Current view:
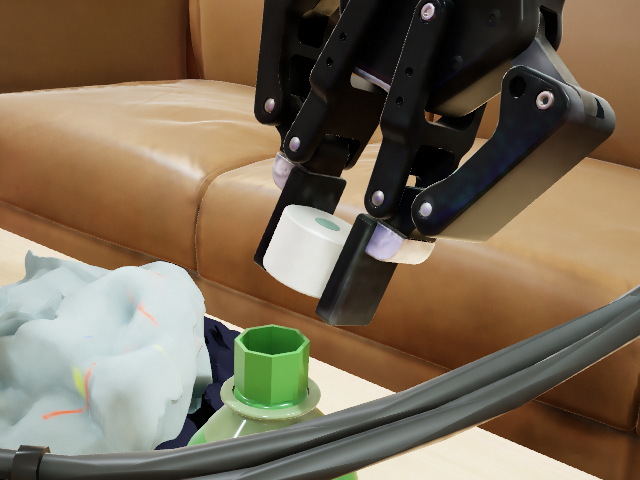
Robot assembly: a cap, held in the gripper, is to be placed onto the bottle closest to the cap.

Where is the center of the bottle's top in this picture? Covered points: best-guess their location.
(272, 340)
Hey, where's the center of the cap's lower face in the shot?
(303, 278)
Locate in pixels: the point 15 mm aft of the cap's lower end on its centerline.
(320, 239)
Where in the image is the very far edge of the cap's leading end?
(303, 263)
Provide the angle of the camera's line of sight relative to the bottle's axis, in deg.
64.1
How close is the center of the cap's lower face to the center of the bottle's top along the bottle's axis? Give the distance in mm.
18 mm
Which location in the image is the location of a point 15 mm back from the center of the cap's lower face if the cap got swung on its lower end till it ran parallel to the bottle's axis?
(305, 236)
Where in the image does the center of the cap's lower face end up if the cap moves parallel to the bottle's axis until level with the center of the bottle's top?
(301, 327)
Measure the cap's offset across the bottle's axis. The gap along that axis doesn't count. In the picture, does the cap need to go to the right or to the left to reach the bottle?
It needs to go to the left.
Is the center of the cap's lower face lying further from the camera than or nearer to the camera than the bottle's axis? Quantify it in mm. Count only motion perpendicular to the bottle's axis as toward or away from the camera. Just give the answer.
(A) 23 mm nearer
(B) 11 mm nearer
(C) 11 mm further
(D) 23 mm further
C
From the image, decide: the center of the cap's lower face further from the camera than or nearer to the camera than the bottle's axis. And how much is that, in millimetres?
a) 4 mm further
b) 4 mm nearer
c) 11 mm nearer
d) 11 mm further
d
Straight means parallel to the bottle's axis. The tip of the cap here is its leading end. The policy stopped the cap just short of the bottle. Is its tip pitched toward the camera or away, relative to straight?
Its tip is pitched toward the camera.
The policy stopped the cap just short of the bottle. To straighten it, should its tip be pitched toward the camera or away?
Its tip should be pitched away from the camera.
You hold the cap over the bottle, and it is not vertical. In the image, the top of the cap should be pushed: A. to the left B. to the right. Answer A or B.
A
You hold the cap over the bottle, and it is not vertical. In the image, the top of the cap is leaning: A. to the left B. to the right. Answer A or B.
B
